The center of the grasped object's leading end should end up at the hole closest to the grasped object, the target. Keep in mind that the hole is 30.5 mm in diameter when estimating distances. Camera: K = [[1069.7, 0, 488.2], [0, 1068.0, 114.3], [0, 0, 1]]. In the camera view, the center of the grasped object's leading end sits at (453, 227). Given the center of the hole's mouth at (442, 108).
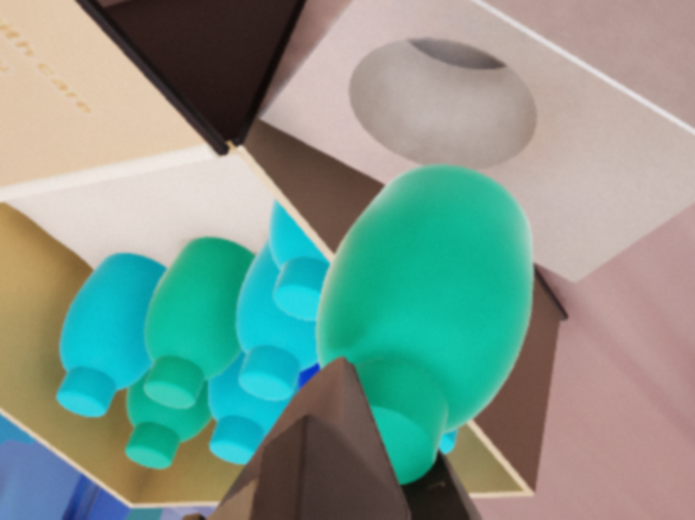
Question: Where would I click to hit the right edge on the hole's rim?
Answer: (535, 131)
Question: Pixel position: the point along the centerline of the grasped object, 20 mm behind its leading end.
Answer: (420, 321)
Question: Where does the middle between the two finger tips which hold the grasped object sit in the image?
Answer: (374, 414)
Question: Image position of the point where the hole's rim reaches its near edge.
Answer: (457, 41)
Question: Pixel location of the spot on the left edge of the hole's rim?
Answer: (348, 85)
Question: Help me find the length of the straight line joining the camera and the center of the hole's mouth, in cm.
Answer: 17.1 cm
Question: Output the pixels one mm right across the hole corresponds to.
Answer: 6.3
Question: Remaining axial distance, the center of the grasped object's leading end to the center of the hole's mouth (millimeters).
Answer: 23 mm
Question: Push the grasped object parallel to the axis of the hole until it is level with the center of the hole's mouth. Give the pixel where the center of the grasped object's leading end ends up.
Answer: (480, 109)
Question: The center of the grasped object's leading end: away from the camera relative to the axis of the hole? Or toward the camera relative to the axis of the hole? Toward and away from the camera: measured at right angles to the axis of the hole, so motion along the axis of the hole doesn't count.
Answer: Toward
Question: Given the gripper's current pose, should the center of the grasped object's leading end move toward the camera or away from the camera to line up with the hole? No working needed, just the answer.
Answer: Away
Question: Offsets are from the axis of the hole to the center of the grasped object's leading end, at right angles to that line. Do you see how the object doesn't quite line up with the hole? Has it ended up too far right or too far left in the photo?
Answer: It's ended up too far right.
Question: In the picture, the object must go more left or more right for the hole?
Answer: More left
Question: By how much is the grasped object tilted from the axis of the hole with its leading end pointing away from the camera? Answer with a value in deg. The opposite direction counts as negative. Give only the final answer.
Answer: 15
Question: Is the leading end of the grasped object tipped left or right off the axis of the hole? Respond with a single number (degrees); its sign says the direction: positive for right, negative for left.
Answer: 4
